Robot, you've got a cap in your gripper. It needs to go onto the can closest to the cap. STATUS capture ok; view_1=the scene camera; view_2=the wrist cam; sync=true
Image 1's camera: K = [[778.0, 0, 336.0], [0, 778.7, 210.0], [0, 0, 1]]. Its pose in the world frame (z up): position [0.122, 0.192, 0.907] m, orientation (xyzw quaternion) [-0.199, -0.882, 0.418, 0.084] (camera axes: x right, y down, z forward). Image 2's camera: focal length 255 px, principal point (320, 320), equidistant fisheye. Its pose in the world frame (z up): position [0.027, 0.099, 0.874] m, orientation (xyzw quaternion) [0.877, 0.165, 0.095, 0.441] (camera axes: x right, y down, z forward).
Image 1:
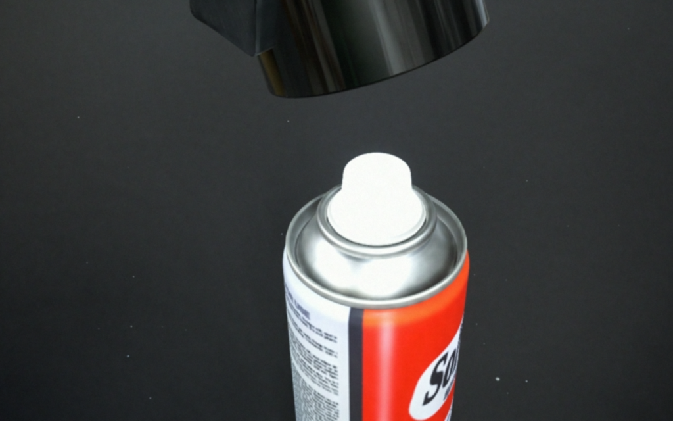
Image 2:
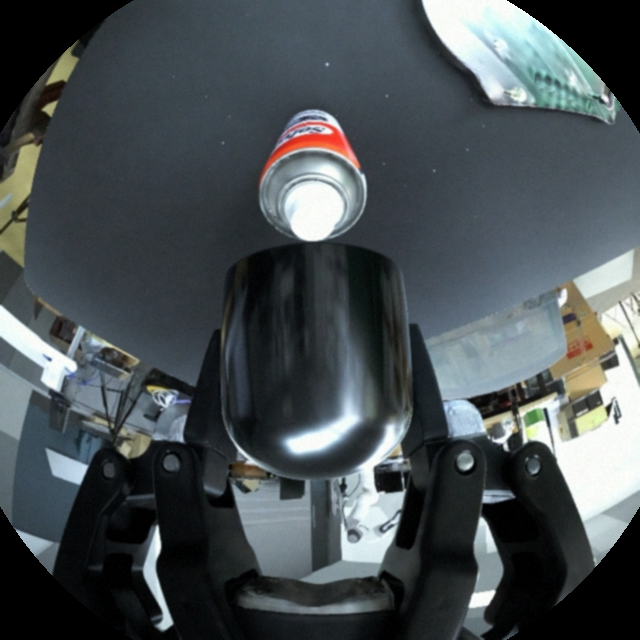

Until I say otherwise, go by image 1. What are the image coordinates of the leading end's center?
(375, 52)

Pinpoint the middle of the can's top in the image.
(377, 170)

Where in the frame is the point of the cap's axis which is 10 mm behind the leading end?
(362, 10)

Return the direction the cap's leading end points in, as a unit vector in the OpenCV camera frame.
[0.31, 0.87, 0.39]

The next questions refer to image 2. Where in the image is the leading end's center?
(313, 287)

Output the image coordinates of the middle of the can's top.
(312, 224)

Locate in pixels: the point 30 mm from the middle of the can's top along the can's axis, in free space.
(312, 276)

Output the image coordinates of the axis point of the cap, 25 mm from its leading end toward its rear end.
(316, 372)

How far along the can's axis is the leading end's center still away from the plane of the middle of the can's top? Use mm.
33.7 mm

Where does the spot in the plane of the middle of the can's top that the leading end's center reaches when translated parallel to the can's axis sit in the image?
(313, 226)

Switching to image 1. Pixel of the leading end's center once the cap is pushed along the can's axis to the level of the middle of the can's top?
(373, 169)

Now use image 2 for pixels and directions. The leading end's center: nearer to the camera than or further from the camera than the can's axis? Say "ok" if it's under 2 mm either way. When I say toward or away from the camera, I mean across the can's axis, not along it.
ok

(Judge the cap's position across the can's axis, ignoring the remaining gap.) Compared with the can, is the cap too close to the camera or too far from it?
Too far

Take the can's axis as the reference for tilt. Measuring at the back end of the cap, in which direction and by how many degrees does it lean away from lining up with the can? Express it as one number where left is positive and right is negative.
-2°

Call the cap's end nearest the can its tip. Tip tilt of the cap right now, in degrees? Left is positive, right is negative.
+2°

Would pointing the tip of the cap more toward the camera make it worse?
Yes

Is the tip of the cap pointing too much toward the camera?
Yes
